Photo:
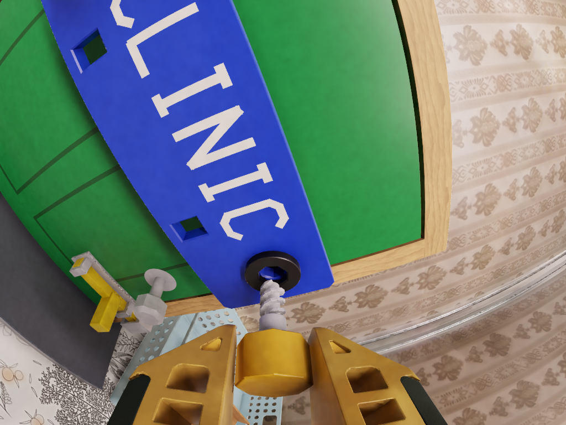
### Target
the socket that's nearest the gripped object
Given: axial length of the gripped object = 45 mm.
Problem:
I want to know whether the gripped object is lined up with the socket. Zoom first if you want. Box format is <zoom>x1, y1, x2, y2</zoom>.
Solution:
<zoom>180, 230, 310, 360</zoom>
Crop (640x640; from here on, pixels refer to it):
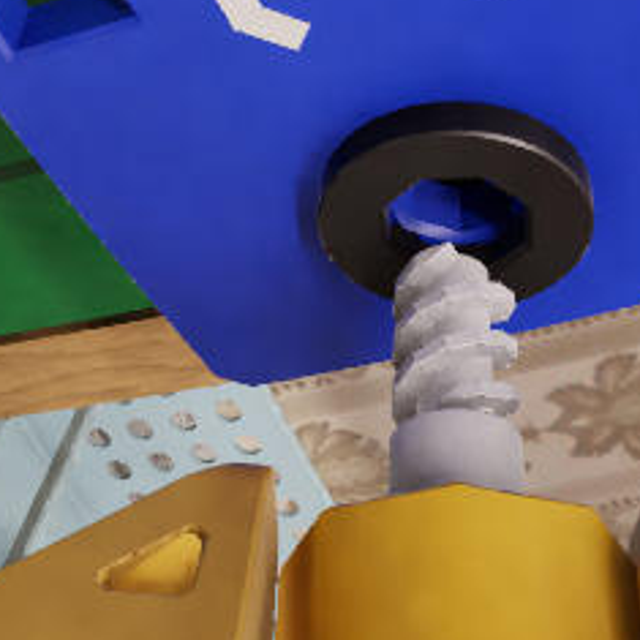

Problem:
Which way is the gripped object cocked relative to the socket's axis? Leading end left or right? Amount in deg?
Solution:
left, 0.6°

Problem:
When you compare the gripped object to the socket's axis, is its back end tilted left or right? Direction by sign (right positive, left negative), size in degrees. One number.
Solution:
+0.6

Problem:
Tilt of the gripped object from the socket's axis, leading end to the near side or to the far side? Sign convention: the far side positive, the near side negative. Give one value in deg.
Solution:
+0.4

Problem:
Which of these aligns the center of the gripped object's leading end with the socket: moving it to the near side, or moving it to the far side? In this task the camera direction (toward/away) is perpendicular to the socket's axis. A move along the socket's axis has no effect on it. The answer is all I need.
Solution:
near side

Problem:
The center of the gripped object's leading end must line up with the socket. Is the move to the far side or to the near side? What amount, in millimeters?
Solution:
near side, 2.7 mm
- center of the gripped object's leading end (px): x=453, y=273
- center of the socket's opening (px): x=456, y=230
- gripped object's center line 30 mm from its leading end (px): x=458, y=586
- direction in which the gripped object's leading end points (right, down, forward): [-0.04, -0.58, 0.82]
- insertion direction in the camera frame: [-0.03, -0.58, 0.81]
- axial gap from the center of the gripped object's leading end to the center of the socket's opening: 2.7 mm
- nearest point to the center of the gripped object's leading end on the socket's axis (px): x=456, y=253
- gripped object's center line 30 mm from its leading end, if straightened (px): x=454, y=587
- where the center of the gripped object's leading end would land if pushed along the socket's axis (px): x=453, y=250
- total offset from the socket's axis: 2.7 mm
